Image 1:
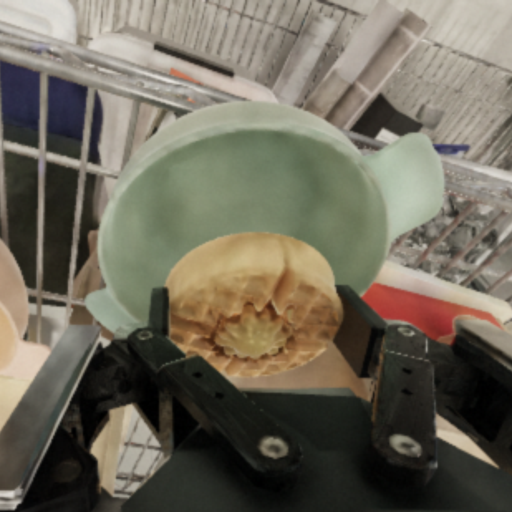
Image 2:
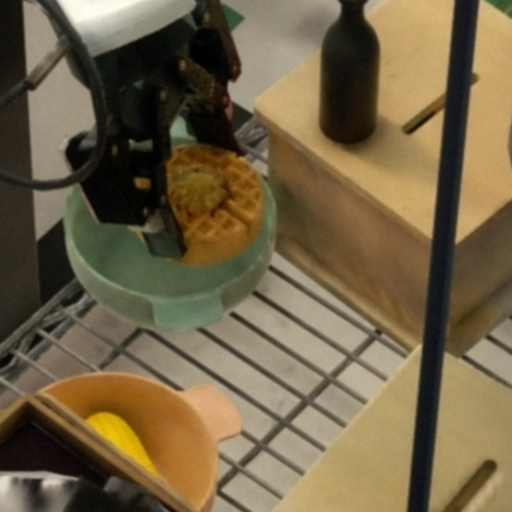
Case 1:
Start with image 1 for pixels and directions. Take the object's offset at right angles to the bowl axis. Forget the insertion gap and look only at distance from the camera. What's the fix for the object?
Move it toward the camera.
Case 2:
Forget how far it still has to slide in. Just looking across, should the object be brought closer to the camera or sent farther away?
closer
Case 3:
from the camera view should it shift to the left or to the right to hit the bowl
to the left
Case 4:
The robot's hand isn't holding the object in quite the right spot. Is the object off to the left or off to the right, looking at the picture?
It's off to the right.
